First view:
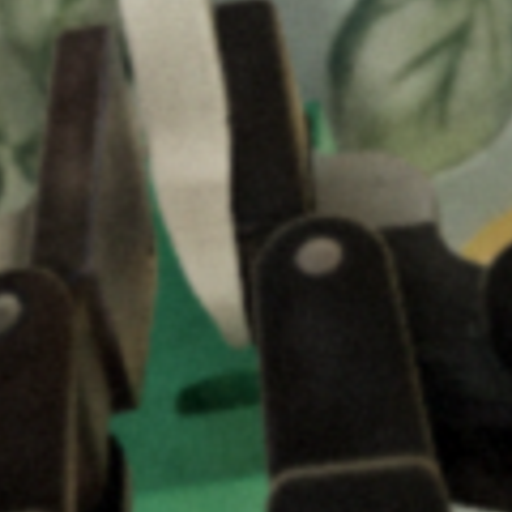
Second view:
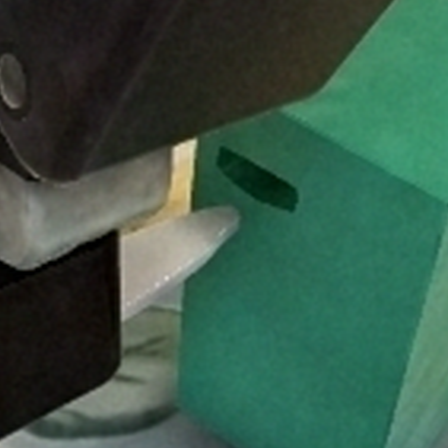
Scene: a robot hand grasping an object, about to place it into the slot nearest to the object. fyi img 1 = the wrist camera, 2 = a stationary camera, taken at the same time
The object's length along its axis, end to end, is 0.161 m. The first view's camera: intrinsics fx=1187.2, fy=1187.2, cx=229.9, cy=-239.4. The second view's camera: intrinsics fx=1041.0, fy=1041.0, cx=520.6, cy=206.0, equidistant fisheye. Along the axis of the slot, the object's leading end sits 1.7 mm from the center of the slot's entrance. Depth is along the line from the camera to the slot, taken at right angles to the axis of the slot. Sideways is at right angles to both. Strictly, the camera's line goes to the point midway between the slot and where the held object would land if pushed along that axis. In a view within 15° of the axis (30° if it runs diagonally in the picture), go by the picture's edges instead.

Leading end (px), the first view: (242, 340)
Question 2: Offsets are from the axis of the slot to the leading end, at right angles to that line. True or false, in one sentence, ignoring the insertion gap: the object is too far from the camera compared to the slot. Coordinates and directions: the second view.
True, it is too far from the camera.
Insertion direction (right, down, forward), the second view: [0.44, -0.42, 0.79]
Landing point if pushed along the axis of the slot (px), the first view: (245, 349)
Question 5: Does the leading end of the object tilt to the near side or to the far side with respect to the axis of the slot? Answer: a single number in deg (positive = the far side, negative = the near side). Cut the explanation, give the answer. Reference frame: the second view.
-5.5
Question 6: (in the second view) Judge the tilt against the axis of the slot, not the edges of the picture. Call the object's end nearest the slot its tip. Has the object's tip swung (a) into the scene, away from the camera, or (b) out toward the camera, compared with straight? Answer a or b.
b
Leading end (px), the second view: (234, 215)
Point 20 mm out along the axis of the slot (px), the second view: (157, 245)
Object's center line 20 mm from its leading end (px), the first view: (212, 219)
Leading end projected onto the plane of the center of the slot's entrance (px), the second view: (241, 210)
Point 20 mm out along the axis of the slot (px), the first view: (181, 275)
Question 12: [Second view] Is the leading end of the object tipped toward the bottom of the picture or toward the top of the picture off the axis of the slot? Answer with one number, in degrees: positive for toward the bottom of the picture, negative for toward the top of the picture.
+3.6
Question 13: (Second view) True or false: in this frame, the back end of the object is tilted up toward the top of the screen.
True
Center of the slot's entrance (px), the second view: (256, 181)
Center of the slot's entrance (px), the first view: (229, 390)
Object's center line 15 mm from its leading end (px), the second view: (153, 260)
